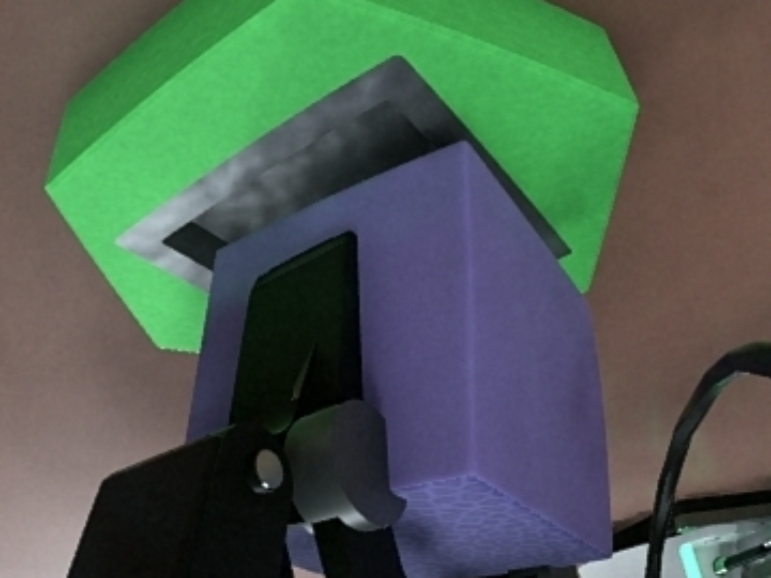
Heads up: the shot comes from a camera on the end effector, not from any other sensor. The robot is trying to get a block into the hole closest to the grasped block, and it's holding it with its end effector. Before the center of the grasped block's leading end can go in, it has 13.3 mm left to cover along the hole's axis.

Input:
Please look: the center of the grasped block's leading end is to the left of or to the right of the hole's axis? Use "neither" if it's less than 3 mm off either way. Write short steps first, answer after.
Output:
Leading end at (411, 276), hole at (354, 244)
Gap along the axis ≈ 13.3 mm
Pushed straight in, it lands at (404, 228)
Its miss has a component of 52.1 px to the right
Scale that way ≈ 4.36 px/mm
Offset = 52.1 / 4.36 = 11.9 mm
Final answer: Right
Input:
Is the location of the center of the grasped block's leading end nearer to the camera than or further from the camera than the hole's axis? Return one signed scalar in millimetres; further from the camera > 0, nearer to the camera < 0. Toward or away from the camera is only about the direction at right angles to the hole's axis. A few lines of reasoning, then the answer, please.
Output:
Leading end at (411, 276), hole at (354, 244)
Gap along the axis ≈ 13.3 mm
Pushed straight in, it lands at (404, 228)
Its miss has a component of 9.6 px nearer to the camera
Scale that way ≈ 2.61 px/mm
Offset = 9.6 / 2.61 = 3.7 mm
Final answer: -3.7
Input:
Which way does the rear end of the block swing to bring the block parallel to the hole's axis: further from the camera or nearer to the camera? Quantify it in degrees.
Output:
2° further
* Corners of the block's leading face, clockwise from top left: (214, 248), (465, 136), (591, 304), (377, 366)
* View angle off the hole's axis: 53°
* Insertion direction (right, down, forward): [-0.14, -0.88, 0.46]
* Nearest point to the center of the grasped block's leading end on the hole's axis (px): (358, 291)
